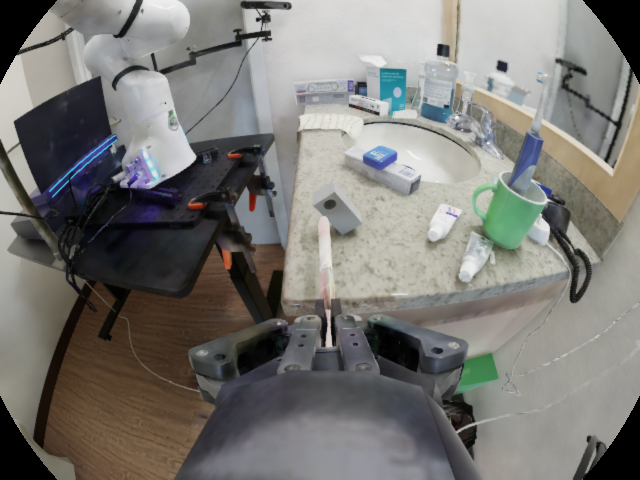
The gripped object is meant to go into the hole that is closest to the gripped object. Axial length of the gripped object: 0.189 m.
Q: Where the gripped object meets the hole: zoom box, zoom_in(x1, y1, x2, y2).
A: zoom_in(280, 170, 380, 270)
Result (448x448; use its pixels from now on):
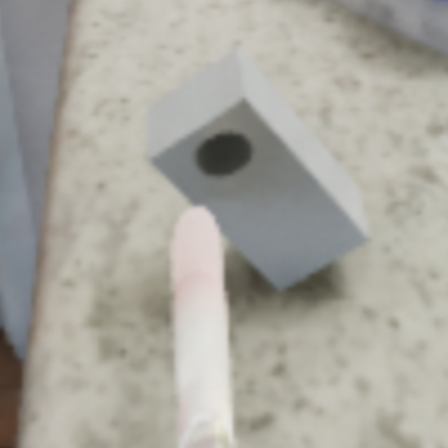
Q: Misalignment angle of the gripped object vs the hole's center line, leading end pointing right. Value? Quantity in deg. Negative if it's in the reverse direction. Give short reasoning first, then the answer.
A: Leading end at [194, 215]
50 mm back along its center line: [201, 359]
If it were straight, that would be at [204, 366]
The difference has a component of 2.8 px left
At about 4.78 px/mm, that's 2.8 / 4.78 = 0.6 mm
Its tail end leans asin(0.6 / 50) = 1° that way, so its leading end points right
Answer: +1
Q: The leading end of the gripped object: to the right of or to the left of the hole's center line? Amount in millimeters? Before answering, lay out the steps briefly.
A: Leading end at [194, 215], hole at [223, 154]
Gap along the axis ≈ 18.2 mm
Pushed straight in, it lands at [191, 170]
Its miss has a component of 33.2 px left
Scale that way ≈ 3.93 px/mm
Offset = 33.2 / 3.93 = 8.4 mm
Answer: Left, 8.4 mm
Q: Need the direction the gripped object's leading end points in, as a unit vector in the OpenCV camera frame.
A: [-0.02, -0.67, 0.75]
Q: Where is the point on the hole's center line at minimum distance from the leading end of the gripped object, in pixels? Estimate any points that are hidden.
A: [228, 199]
